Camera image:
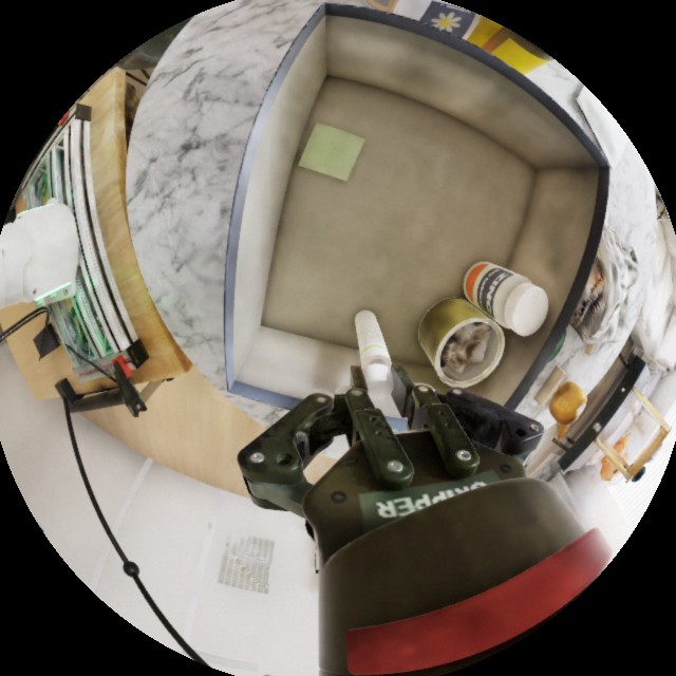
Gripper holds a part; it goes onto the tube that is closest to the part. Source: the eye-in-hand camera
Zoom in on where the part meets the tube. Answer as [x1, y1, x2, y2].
[310, 310, 420, 420]
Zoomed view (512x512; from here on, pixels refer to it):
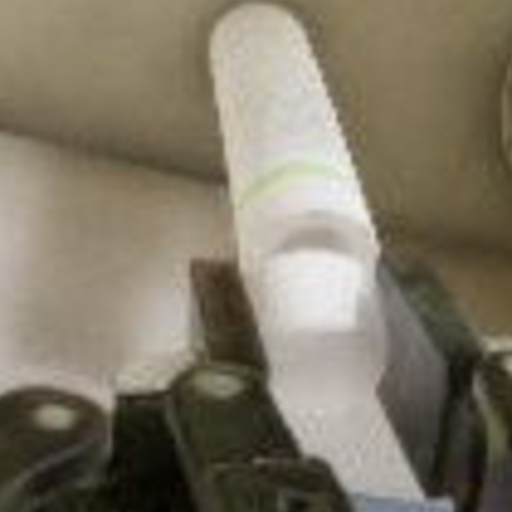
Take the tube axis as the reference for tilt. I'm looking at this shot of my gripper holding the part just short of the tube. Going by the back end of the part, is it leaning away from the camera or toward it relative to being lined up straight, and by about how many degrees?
Away from the camera, 13°
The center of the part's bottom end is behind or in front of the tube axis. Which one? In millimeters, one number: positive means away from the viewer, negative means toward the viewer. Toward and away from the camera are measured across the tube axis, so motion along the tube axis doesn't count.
-5
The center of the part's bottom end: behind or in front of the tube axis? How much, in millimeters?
5 mm in front
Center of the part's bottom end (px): [301, 302]
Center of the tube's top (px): [312, 267]
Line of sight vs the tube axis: 35°
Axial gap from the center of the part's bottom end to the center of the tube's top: 15 mm
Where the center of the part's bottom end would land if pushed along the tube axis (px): [289, 250]
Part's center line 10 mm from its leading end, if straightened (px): [309, 342]
